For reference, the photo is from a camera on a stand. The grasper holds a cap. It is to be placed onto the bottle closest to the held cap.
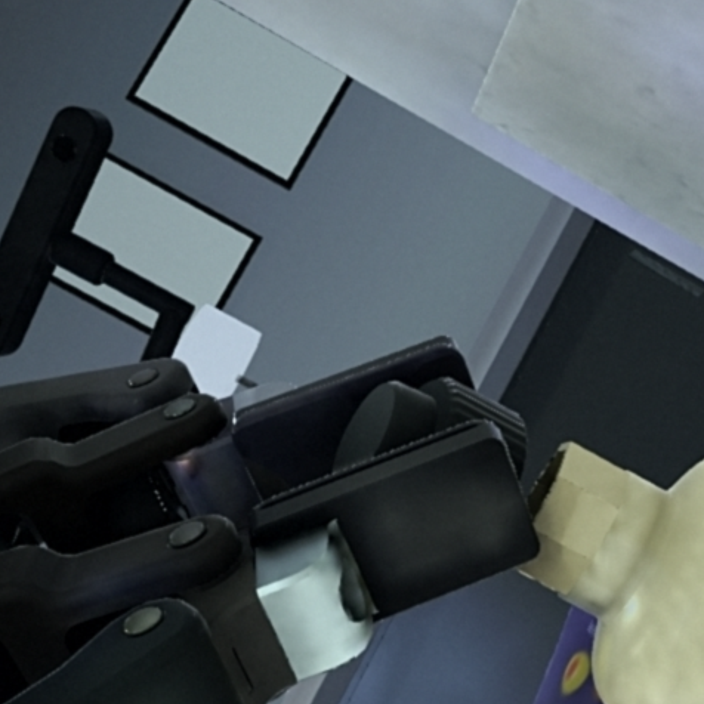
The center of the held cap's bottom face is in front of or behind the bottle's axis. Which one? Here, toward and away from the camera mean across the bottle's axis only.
behind
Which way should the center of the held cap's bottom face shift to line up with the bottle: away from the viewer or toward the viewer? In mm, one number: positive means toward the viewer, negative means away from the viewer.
4.2
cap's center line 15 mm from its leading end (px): [394, 451]
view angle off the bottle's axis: 83 degrees
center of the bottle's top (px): [534, 502]
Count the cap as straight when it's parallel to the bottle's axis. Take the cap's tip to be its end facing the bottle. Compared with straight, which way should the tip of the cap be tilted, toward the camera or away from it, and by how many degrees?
Toward the camera, 18°
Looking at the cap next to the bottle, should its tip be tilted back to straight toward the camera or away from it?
Its tip should be tilted back toward the camera.
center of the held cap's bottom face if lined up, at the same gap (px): [488, 477]
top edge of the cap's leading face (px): [517, 413]
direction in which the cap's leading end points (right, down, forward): [0.81, 0.41, 0.42]
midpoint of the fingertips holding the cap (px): [497, 438]
